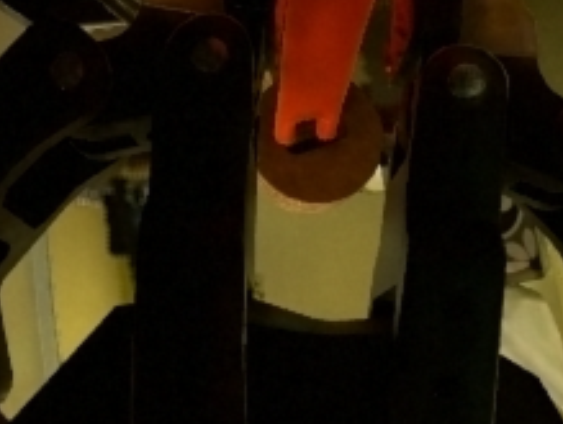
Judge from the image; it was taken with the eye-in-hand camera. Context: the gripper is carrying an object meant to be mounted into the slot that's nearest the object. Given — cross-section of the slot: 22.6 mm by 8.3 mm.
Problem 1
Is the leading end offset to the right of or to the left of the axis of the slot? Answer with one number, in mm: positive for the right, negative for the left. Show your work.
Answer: Leading end at (304, 134), slot at (316, 136)
Gap along the axis ≈ 2.7 mm
Pushed straight in, it lands at (304, 136)
Its miss has a component of 11.8 px to the left
Scale that way ≈ 2.92 px/mm
Offset = 11.8 / 2.92 = 4.0 mm
=> -4.0
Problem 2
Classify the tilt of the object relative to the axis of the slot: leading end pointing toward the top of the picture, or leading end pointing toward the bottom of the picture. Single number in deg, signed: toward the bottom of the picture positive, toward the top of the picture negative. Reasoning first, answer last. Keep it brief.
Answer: Leading end at (304, 134)
50 mm back along its center line: (313, 82)
If it were straight, that would be at (316, 103)
The difference has a component of 21.6 px toward the top of the picture
At about 3.43 px/mm, that's 21.6 / 3.43 = 6.3 mm
Its back end leans asin(6.3 / 50) = 7° that way, so its leading end points toward the bottom of the picture
=> 7
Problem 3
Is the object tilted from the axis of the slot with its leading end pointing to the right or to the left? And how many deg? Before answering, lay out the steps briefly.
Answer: Leading end at (304, 134)
50 mm back along its center line: (313, 82)
If it were straight, that would be at (316, 103)
The difference has a component of 4.2 px to the left
At about 3.57 px/mm, that's 4.2 / 3.57 = 1.2 mm
Its back end leans asin(1.2 / 50) = 1° that way, so its leading end points to the right
=> Right, 1 deg
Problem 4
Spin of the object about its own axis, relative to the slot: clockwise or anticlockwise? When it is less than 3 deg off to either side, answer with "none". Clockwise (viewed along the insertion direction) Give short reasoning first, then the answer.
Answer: Across its leading end, its midline runs from (274, 137) to (334, 131)
Matched to the slot, that would run from (276, 144) to (332, 125)
So it's rolled about 14° clockwise
=> Clockwise
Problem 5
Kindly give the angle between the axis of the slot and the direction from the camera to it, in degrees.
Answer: 11 deg
